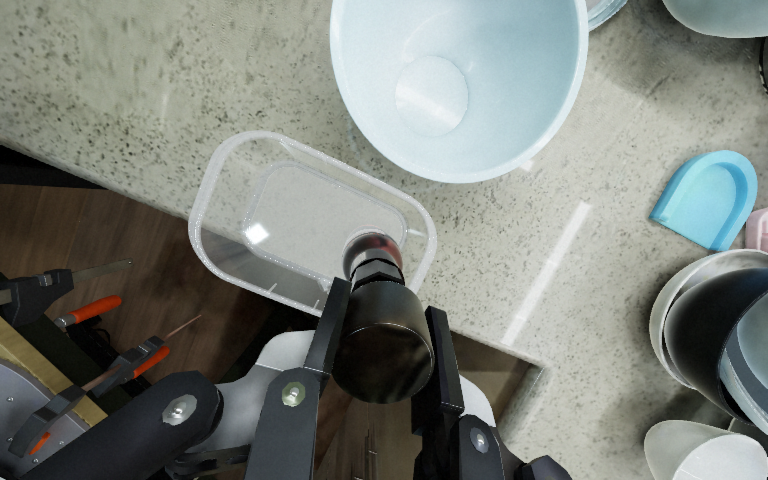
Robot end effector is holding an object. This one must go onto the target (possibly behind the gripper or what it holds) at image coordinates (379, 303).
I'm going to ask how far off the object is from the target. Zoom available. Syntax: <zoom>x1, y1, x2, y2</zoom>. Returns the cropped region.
<zoom>290, 250, 460, 420</zoom>
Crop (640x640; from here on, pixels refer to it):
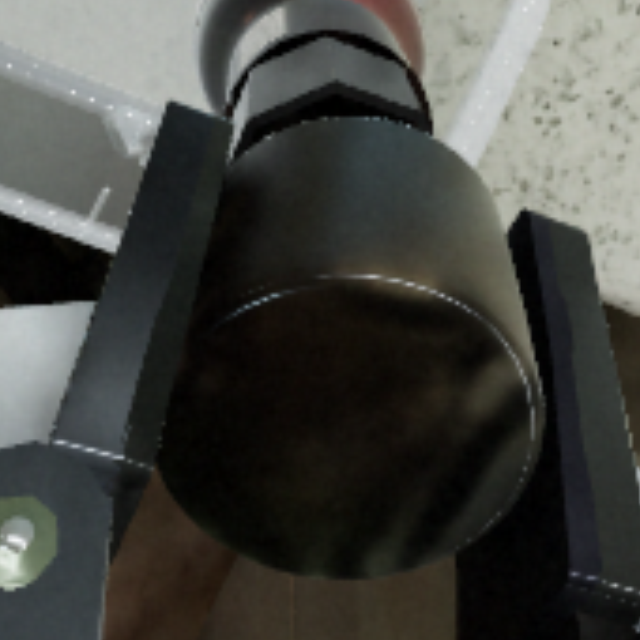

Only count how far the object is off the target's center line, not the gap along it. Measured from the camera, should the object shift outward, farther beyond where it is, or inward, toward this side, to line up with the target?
Inward

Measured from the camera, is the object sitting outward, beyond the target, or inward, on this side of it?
Outward

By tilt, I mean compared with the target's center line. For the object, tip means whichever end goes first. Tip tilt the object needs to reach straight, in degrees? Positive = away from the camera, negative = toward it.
+9.6°

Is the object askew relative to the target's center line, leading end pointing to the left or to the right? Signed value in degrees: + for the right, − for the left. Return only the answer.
6.4

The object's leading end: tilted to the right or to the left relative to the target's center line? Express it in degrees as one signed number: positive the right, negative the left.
6.4

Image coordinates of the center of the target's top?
(337, 200)

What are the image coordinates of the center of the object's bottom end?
(349, 251)

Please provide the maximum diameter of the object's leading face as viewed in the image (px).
308 px

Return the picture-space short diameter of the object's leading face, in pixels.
258 px

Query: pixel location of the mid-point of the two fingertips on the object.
(354, 221)

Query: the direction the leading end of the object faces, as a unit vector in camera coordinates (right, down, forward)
[0.00, -0.33, 0.95]

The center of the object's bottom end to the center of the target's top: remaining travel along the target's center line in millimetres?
7 mm

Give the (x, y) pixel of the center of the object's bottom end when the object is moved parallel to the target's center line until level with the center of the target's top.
(344, 224)

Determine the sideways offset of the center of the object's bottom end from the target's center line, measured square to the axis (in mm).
3 mm
